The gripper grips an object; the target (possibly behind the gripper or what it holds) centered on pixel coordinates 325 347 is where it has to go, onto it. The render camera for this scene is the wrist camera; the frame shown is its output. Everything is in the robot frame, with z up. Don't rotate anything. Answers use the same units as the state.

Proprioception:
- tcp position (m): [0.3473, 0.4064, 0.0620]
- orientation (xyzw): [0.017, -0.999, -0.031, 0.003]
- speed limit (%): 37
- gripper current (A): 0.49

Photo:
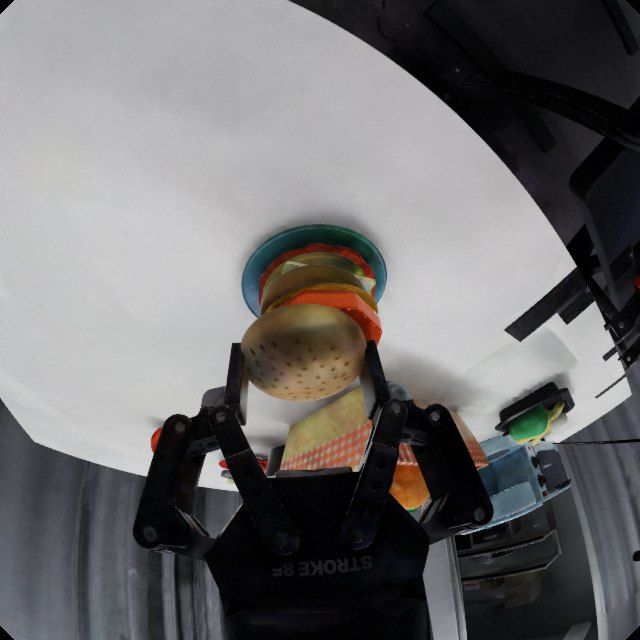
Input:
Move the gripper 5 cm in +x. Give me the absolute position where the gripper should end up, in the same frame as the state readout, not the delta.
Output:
[0.3973, 0.4064, 0.0620]
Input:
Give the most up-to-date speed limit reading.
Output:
37%
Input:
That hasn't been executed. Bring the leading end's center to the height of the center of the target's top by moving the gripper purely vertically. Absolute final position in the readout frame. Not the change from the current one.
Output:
[0.3473, 0.4064, 0.0590]
